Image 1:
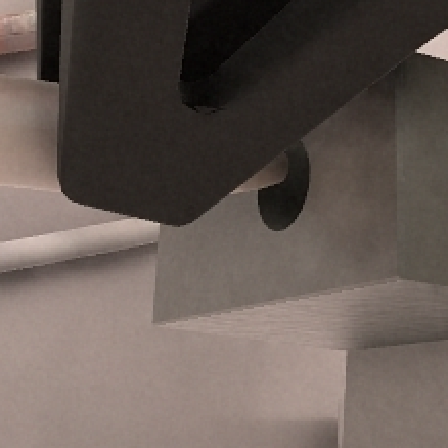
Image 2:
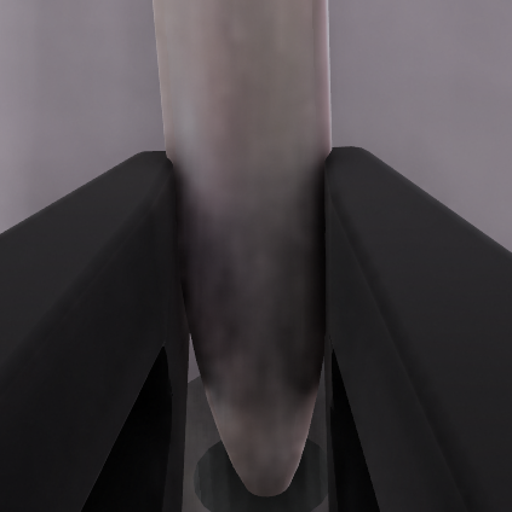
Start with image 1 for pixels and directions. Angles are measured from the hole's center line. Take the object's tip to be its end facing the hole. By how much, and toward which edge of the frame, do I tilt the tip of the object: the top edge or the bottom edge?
4° toward the bottom edge
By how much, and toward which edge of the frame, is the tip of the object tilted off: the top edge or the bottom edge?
4° toward the top edge
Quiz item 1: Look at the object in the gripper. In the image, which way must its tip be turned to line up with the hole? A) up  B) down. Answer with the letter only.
B
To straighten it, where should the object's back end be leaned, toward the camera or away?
It should be leaned toward the camera.
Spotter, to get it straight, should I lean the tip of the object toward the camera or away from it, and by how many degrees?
Away from the camera, 2°
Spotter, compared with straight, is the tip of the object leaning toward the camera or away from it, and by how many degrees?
Toward the camera, 2°
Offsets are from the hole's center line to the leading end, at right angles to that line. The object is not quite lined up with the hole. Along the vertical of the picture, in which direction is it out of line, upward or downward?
Upward
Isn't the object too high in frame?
Yes
